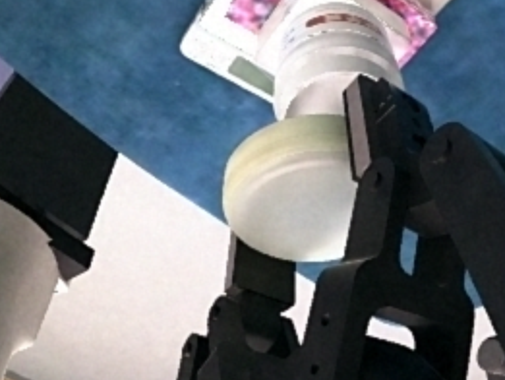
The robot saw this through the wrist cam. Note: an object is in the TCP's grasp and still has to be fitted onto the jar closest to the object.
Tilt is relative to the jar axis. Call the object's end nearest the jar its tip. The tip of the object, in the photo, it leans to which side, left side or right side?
left
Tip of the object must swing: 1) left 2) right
2
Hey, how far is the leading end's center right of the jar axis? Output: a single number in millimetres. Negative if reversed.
-9.8
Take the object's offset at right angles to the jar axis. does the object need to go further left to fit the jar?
no
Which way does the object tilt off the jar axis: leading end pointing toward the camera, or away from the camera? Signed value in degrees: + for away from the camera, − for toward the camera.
-3
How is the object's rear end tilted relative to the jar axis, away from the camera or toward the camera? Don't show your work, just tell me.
Away
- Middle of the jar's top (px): (341, 123)
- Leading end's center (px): (315, 181)
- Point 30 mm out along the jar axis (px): (347, 186)
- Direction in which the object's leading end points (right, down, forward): [-0.06, -0.68, 0.74]
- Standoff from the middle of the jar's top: 29.6 mm
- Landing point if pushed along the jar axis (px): (313, 119)
